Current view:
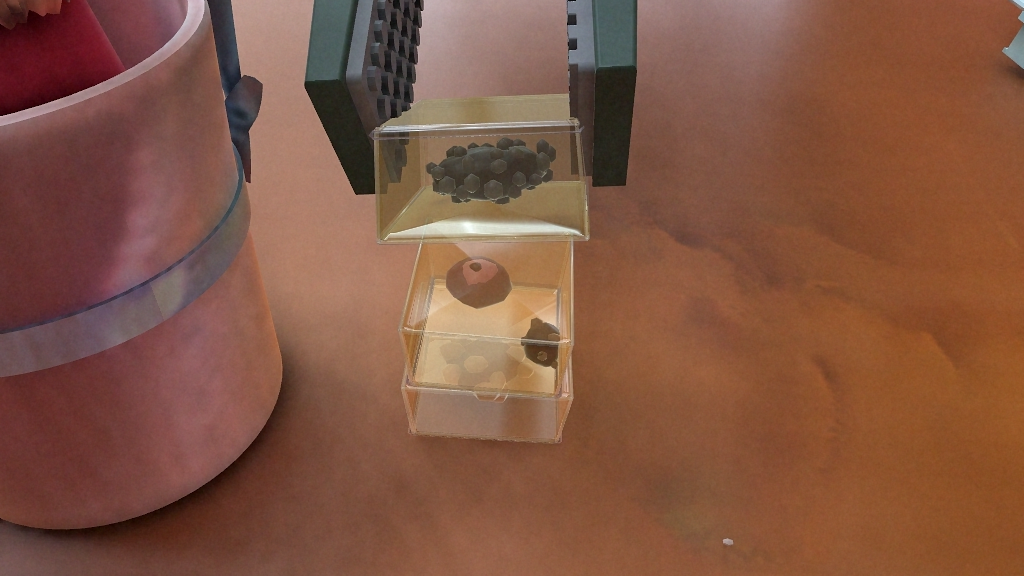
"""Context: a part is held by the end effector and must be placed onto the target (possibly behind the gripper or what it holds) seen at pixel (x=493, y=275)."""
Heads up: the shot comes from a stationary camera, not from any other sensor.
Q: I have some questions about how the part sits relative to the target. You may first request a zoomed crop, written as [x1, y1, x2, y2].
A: [260, 80, 690, 510]
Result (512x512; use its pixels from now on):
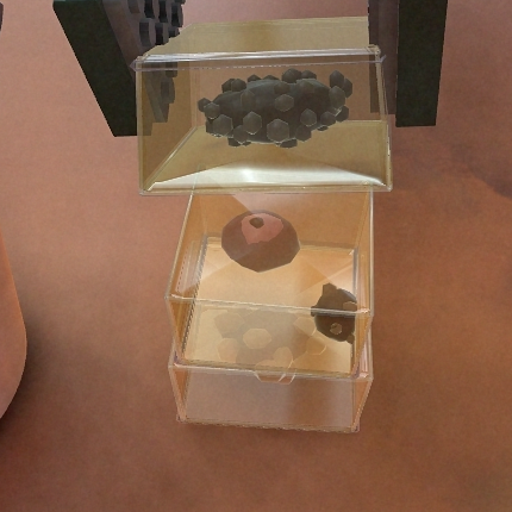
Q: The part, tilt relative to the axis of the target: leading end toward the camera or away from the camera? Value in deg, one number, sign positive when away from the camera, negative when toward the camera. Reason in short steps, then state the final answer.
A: If it were straight, the part would be seen about 54° from end-on
It's seen about 74° from end-on
Its rear end leans 74 - 54 = 20° away from the camera, so its leading end points toward the camera
Answer: -20
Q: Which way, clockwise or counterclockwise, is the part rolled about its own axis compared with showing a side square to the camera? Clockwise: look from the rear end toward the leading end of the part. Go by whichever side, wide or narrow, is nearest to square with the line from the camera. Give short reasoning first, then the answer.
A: Across its leading end, its midline runs from (169, 159) to (392, 154)
Square to the camera, that would run from (166, 163) to (390, 150)
So it's rolled about 8° clockwise
Answer: clockwise
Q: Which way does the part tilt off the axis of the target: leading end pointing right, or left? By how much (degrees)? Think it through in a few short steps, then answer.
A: Leading end at (279, 157)
10 mm back along its center line: (274, 80)
If it were straight, that would be at (282, 91)
The difference has a component of 8.6 px left
At about 8.02 px/mm, that's 8.6 / 8.02 = 1.1 mm
Its rear end leans asin(1.1 / 10) = 6° that way, so its leading end points right
Answer: right, 6°
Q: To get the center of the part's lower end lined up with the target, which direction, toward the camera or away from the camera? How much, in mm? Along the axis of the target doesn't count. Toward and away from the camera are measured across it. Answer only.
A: away, 6.8 mm
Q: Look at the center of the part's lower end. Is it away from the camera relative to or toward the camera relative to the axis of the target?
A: toward
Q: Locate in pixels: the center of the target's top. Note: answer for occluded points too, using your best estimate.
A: (277, 232)
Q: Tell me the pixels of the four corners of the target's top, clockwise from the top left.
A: (196, 162), (374, 176), (375, 317), (161, 299)
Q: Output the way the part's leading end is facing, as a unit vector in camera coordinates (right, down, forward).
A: [0.05, 0.93, 0.37]
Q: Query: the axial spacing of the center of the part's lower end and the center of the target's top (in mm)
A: 19.2 mm
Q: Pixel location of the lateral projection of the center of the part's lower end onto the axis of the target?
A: (283, 127)
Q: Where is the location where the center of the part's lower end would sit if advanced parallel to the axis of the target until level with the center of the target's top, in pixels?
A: (273, 263)
